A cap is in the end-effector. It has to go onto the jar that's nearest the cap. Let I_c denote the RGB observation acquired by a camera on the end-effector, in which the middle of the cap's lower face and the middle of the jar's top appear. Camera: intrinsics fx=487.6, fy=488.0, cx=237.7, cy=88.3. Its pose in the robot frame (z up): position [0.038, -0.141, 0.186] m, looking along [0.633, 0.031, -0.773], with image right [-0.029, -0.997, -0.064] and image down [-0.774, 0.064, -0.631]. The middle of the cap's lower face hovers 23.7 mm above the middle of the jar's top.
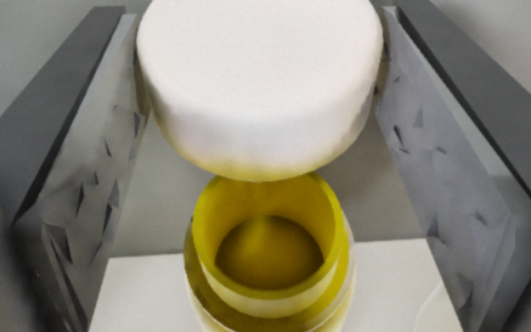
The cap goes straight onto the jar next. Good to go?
No. Swing the cap's tail end 2° towards the camera, pivoting on its bottom. Shift the cap 9 mm towards the camera. Then push it straight on.

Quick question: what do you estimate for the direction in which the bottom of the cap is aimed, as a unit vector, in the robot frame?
[-0.04, 0.02, -1.00]

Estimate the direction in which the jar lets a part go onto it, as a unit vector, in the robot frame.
[0.00, 0.00, -1.00]

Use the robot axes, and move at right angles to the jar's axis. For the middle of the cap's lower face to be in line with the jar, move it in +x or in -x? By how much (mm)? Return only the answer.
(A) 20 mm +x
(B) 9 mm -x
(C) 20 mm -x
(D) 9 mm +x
B

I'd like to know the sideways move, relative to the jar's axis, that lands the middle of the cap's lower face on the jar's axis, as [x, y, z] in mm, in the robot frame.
[-9.4, -0.1, 0.0]
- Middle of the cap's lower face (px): (259, 91)
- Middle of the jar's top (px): (267, 220)
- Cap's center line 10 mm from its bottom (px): (258, 41)
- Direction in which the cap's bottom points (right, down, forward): [0.04, 0.66, 0.75]
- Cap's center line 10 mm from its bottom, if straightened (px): (257, 43)
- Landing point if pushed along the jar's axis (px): (263, 172)
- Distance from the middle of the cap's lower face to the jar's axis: 9 mm
